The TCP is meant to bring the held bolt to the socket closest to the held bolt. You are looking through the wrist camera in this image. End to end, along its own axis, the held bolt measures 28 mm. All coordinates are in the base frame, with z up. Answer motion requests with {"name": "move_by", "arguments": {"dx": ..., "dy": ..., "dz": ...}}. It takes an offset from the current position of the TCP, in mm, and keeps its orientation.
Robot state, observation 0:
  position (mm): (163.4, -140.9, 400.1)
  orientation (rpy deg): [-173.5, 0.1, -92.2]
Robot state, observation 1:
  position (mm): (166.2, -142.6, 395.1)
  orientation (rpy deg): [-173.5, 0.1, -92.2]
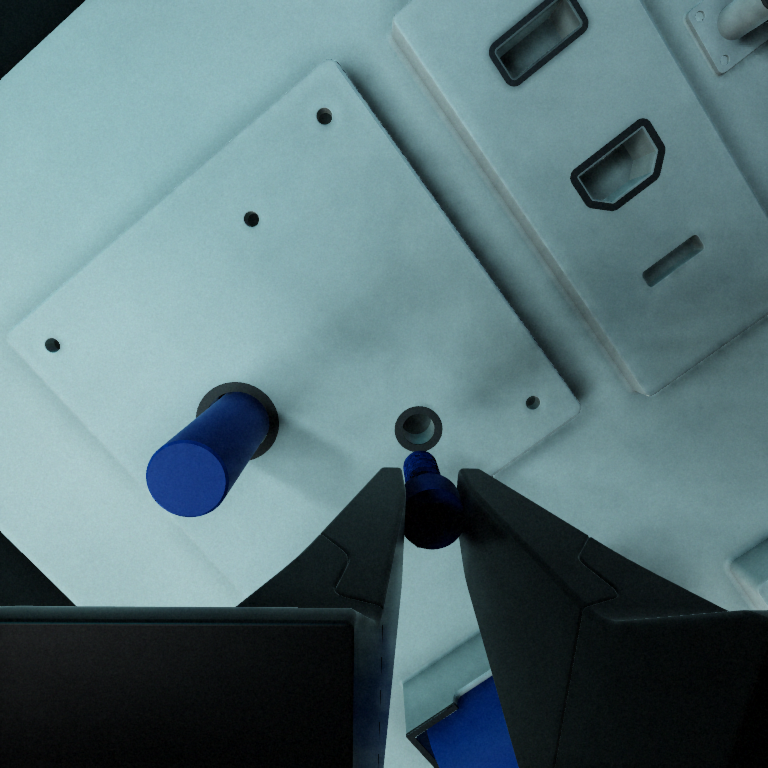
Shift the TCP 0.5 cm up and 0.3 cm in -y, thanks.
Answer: {"name": "move_by", "arguments": {"dx": 0.0, "dy": -3.0, "dz": 5.0}}
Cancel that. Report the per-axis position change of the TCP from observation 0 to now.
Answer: (2.8, -1.7, -5.0)
